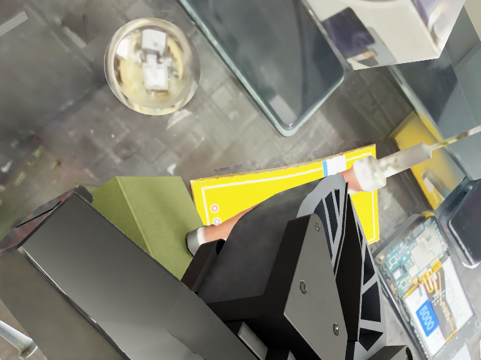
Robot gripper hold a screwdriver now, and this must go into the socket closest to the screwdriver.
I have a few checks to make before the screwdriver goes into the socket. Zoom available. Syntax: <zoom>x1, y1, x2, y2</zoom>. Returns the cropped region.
<zoom>160, 190, 260, 290</zoom>
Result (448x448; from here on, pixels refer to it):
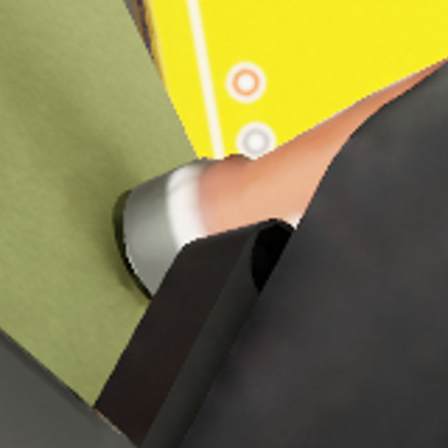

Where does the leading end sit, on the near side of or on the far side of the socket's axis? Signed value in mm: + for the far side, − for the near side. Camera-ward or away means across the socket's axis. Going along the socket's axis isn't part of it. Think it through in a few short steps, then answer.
Leading end at (148,253), socket at (158,252)
Gap along the axis ≈ 0.8 mm
Pushed straight in, it lands at (143,256)
Its miss has a component of 15.2 px to the near side
Scale that way ≈ 4.56 px/mm
Offset = 15.2 / 4.56 = 3.3 mm
So: -3.3

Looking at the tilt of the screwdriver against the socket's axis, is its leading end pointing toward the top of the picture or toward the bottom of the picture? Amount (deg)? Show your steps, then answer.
Leading end at (148,253)
20 mm back along its center line: (292,194)
If it were straight, that would be at (290,175)
The difference has a component of 17.9 px toward the bottom of the picture
At about 9.31 px/mm, that's 17.9 / 9.31 = 1.9 mm
Its rear end leans asin(1.9 / 20) = 5° that way, so its leading end points toward the top of the picture
So: up, 5 degrees

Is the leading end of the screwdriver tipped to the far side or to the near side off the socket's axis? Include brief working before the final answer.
If it were straight, the screwdriver would be seen about 59° from end-on
It's seen about 55° from end-on
Its rear end leans 59 - 55 = 4° to the near side, so its leading end points to the far side
So: far side
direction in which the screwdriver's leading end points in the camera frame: [-0.82, 0.39, 0.42]
